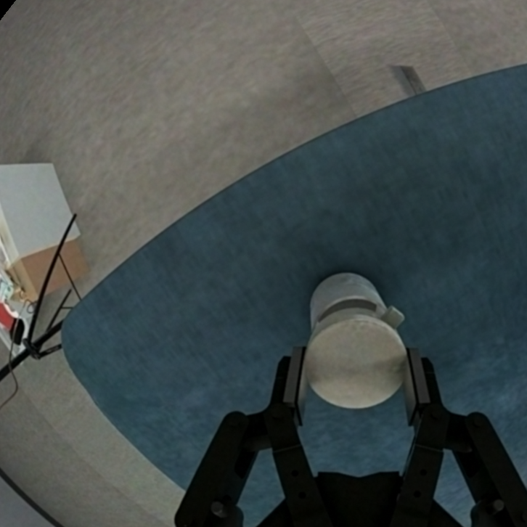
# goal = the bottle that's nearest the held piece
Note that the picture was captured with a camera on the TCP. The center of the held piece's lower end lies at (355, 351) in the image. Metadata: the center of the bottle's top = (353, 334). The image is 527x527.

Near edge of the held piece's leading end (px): (343, 309)
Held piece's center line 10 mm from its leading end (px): (355, 359)
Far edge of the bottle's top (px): (362, 368)
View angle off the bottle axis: 29°
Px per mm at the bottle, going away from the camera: 1.5
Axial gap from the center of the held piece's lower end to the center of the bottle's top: 6.0 mm
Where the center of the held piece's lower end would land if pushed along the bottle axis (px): (353, 346)
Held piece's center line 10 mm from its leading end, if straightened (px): (357, 360)
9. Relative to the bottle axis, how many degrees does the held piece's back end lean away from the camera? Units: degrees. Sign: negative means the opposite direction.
-5
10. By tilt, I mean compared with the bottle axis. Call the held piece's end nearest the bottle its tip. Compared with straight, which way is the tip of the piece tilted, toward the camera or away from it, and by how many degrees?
Away from the camera, 5°
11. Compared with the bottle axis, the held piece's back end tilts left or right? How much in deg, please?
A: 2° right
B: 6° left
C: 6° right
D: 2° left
B
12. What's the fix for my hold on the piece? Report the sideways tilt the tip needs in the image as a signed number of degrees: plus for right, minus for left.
-6°
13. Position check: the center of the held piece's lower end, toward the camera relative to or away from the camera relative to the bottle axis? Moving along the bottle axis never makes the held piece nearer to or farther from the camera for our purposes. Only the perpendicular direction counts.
Away
